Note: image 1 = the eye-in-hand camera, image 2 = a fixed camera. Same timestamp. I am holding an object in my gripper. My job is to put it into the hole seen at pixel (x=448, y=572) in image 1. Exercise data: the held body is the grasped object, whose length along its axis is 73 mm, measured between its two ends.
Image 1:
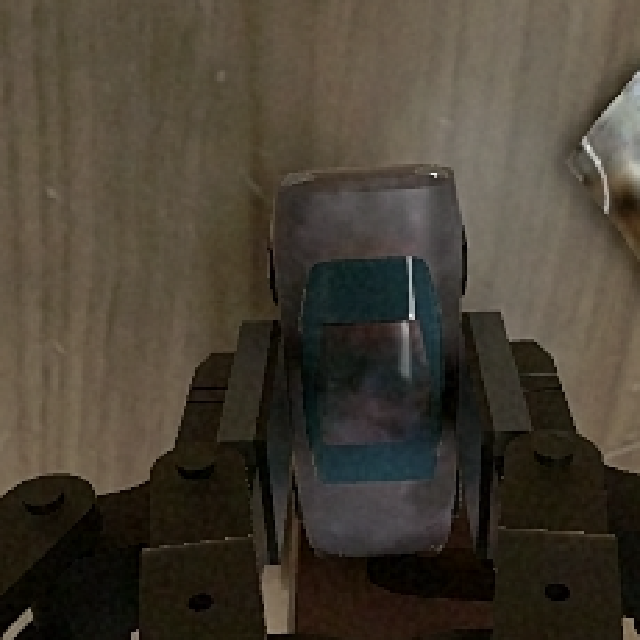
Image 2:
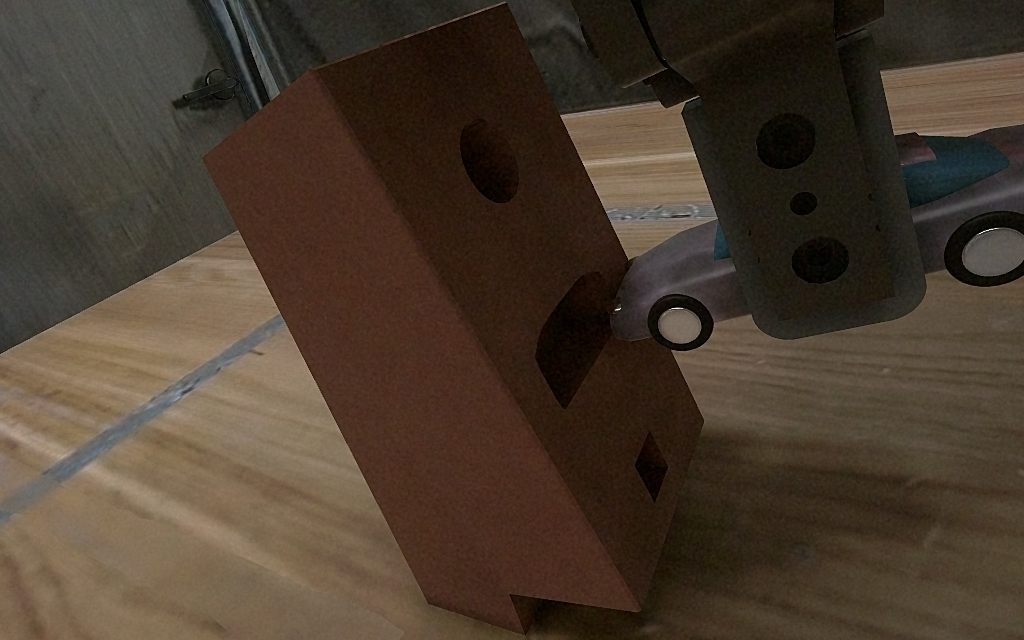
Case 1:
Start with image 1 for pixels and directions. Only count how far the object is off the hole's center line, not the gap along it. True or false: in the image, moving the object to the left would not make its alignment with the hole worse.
False

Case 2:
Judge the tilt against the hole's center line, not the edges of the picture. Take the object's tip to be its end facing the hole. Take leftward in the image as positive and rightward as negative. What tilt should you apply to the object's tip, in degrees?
9°
